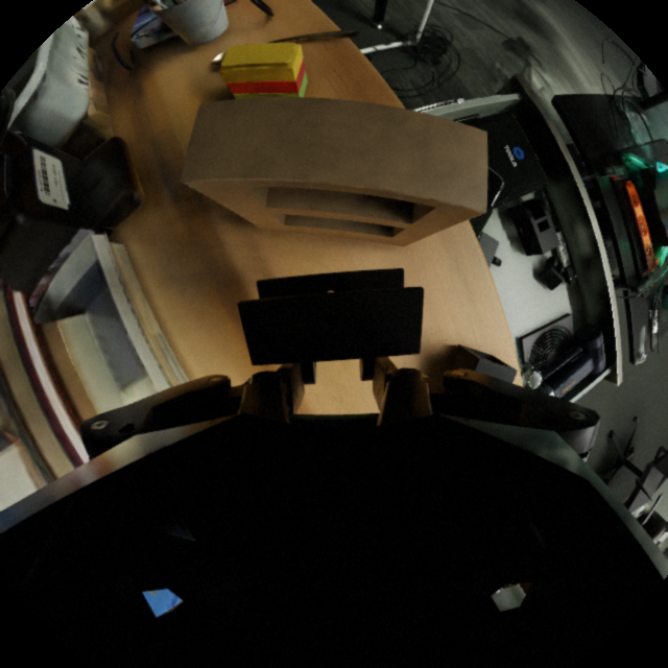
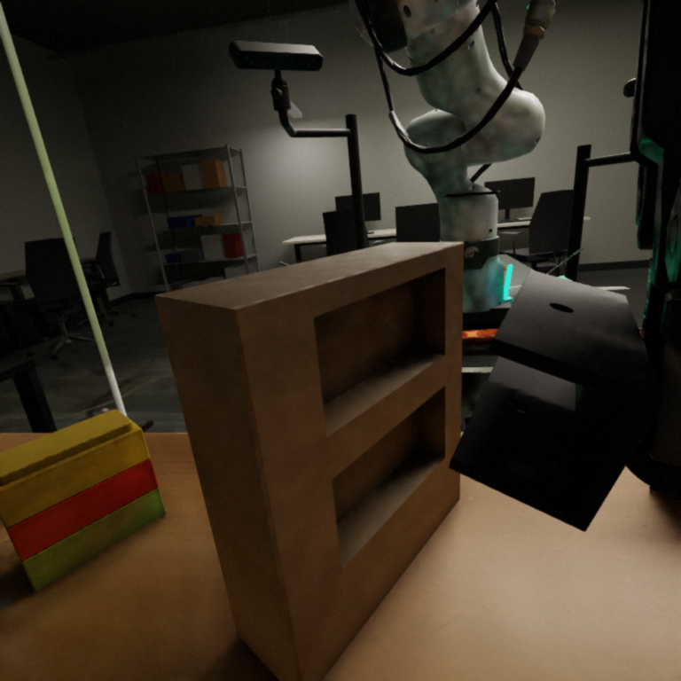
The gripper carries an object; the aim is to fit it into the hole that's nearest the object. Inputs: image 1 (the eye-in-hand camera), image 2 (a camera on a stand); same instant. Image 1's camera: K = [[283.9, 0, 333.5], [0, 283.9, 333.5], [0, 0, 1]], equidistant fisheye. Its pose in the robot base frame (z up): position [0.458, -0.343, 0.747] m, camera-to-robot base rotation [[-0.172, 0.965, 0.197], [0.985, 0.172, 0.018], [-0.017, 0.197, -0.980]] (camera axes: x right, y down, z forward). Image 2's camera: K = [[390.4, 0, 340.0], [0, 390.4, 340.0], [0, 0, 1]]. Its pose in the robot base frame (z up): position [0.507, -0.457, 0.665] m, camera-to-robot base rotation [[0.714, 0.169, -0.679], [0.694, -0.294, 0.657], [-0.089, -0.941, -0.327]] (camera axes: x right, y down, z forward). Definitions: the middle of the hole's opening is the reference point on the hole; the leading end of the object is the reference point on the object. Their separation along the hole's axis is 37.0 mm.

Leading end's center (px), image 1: (329, 282)
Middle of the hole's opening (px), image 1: (338, 203)
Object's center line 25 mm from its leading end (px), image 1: (333, 332)
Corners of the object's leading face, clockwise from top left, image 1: (257, 280), (403, 267), (424, 288), (235, 304)
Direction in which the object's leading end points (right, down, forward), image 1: [-0.08, -0.89, -0.44]
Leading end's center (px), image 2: (497, 349)
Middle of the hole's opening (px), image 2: (394, 339)
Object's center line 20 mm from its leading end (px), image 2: (568, 373)
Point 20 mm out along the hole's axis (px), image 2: (445, 348)
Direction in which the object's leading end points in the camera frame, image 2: [-0.86, -0.33, 0.39]
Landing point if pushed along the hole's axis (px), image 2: (394, 332)
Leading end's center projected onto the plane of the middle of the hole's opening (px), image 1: (338, 202)
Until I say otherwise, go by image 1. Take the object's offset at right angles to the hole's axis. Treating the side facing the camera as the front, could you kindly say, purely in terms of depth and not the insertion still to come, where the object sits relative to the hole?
In front of it
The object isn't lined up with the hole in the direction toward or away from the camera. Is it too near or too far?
Too near
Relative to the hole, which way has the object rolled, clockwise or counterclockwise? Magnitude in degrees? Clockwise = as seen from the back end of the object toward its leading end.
Clockwise, 1 degree
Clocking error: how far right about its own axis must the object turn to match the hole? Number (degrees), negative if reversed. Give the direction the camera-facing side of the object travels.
-1
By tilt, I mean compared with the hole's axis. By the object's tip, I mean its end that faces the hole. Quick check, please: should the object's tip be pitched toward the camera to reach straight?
No
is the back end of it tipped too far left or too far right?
right
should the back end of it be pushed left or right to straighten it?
left
